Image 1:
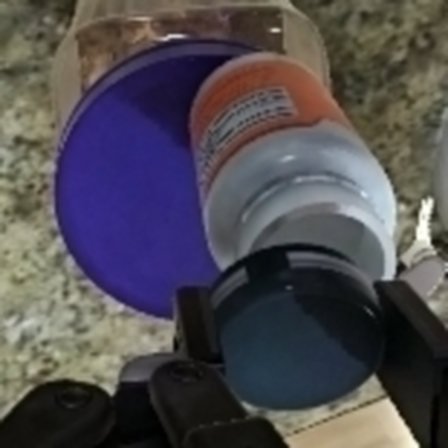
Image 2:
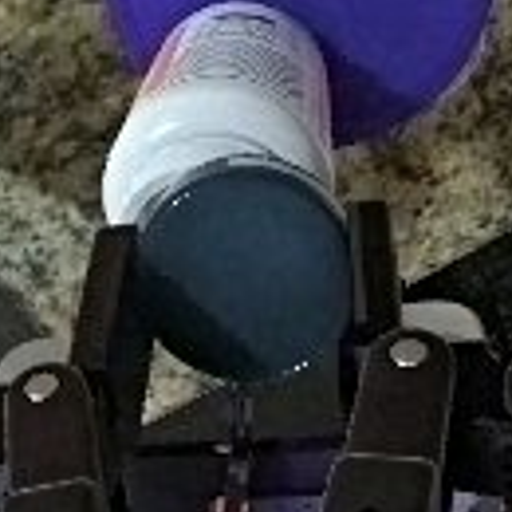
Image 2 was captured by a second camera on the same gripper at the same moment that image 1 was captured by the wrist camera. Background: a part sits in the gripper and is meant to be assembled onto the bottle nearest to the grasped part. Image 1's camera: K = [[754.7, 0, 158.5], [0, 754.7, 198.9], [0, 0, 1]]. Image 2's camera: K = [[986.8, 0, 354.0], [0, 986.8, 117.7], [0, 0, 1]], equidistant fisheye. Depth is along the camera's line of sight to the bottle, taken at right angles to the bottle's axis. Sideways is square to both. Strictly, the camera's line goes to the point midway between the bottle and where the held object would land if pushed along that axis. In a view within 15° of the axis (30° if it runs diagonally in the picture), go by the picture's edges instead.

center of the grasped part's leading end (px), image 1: (287, 309)
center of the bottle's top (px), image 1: (319, 270)
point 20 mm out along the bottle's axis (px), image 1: (339, 320)
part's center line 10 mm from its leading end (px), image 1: (295, 341)
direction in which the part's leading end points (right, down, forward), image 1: [-0.04, -0.57, 0.82]
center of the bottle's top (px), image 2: (207, 252)
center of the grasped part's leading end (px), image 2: (250, 256)
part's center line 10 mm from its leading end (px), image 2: (246, 276)
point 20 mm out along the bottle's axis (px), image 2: (198, 305)
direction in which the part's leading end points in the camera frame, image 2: [-0.02, -0.20, 0.98]
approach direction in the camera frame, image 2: [-0.05, -0.35, 0.94]
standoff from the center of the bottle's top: 10 mm
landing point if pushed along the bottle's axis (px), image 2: (253, 231)
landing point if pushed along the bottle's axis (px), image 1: (279, 284)

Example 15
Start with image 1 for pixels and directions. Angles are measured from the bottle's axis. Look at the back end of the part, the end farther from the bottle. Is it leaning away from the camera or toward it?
Away

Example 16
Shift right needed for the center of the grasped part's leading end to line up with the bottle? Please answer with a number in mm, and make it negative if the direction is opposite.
10

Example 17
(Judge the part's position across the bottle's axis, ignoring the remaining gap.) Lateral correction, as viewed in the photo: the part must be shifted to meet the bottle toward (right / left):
Right
